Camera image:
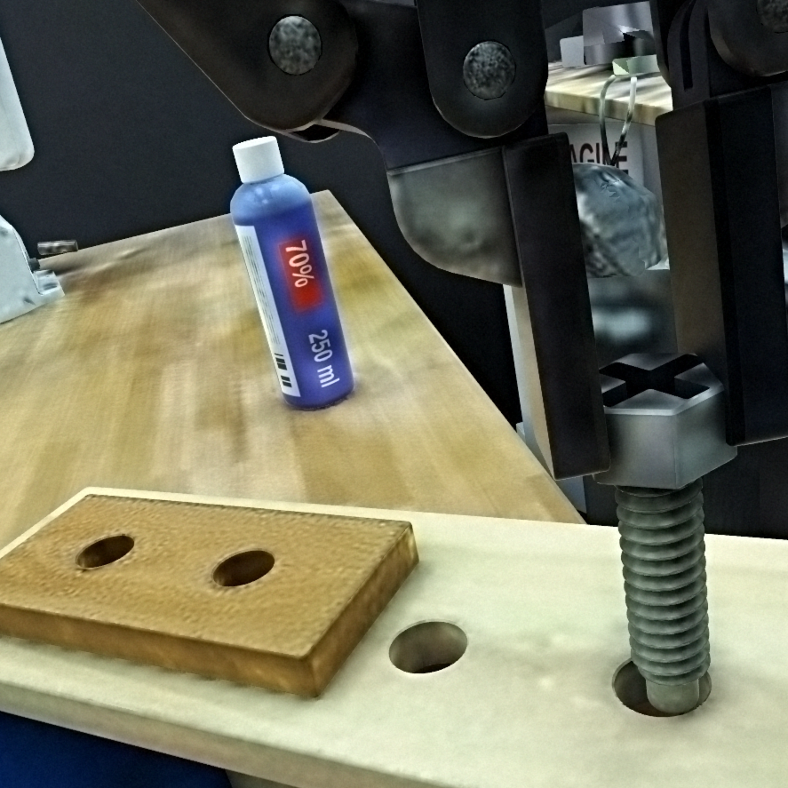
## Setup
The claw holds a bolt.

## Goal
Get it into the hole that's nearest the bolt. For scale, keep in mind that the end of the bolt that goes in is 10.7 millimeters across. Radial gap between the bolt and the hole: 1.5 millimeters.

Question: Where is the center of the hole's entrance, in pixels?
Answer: (660, 682)

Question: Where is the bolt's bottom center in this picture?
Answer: (673, 697)

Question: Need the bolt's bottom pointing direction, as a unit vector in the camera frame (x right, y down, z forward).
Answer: [0.20, 0.85, 0.48]

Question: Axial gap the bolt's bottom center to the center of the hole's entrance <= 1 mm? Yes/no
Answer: Yes

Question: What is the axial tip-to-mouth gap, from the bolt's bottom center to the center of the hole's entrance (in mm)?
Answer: 0.4

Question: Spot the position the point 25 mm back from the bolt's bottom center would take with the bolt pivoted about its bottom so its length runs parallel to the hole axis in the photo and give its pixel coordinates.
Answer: (665, 559)

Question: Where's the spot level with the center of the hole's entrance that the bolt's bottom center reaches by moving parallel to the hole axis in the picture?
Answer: (673, 699)

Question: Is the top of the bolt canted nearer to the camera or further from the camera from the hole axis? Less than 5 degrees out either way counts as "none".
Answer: none

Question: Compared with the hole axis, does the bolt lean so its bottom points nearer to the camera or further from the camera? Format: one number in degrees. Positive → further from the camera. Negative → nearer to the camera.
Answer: -1

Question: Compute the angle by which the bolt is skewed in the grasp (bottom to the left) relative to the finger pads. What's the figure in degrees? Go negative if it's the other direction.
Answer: 0

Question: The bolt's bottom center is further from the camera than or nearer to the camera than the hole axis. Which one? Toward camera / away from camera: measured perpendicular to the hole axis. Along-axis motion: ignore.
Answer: Nearer

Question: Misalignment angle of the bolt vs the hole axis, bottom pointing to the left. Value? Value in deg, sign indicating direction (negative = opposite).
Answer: -1

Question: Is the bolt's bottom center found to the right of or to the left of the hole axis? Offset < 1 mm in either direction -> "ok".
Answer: Right

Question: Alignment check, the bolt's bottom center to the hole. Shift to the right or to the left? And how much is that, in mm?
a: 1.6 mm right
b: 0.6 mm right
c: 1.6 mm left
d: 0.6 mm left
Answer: c
